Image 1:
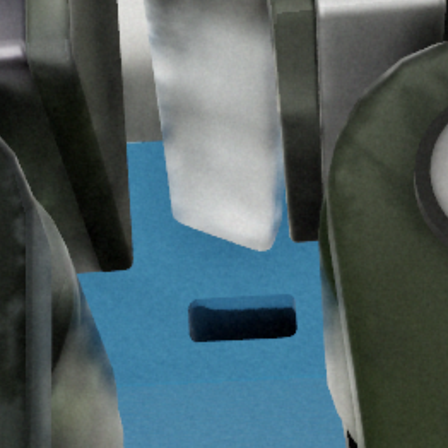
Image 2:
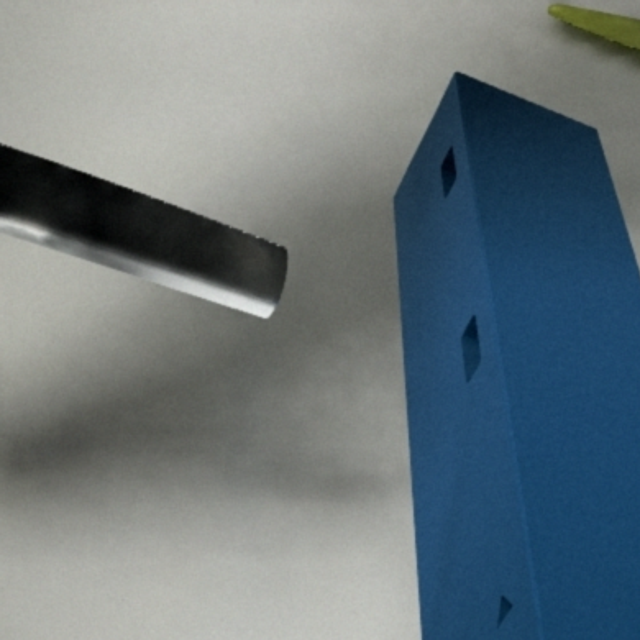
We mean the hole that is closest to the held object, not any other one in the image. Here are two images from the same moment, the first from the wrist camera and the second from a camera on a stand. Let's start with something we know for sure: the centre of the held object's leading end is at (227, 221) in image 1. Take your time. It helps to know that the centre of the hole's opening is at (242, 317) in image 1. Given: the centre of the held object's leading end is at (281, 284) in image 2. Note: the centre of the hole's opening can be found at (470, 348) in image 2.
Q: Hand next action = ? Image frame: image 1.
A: Roll the held object 24.1 degrees counterclockwise, as seen from its back end. Then push it straight in.
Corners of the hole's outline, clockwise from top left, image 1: (187, 299), (294, 293), (297, 337), (189, 342)
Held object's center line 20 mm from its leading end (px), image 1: (217, 126)
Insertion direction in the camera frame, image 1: [0.08, 0.52, 0.85]
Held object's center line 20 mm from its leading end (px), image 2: (131, 235)
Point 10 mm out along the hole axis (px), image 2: (405, 327)
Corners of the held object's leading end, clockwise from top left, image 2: (292, 246), (279, 308), (270, 322), (284, 260)
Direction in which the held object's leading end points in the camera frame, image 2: [0.87, 0.28, 0.39]
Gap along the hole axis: 28.1 mm
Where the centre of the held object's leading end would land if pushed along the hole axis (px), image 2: (472, 347)
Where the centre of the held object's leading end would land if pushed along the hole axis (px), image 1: (241, 321)
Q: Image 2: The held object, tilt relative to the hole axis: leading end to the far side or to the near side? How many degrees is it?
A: 1.1 degrees to the near side
